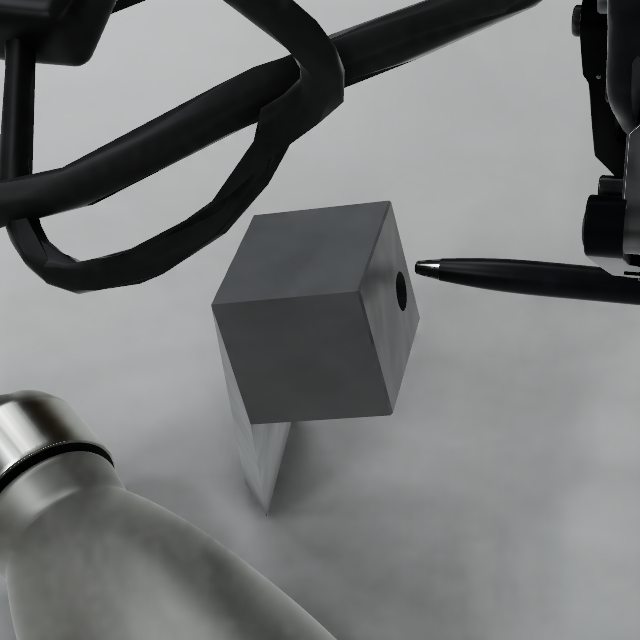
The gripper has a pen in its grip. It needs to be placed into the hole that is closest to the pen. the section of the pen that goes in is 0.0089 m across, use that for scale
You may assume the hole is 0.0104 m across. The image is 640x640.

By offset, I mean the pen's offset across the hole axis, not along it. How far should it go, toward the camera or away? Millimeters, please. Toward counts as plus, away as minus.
+3.8 mm
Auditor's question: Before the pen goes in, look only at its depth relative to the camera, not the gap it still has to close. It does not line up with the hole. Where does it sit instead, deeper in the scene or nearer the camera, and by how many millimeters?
Deeper in the scene, 3.8 mm
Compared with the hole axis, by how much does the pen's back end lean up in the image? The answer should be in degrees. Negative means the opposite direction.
-11
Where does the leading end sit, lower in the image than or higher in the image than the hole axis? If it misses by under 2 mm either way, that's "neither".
higher
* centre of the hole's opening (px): (401, 291)
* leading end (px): (415, 267)
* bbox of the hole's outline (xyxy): [396, 271, 406, 310]
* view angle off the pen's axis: 76°
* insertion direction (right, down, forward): [-0.95, 0.08, 0.31]
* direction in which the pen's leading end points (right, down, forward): [-0.95, -0.10, 0.29]
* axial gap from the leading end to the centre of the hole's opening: 0.0035 m
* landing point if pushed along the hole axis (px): (403, 268)
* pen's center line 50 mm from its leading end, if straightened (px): (606, 249)
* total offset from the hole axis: 0.0070 m
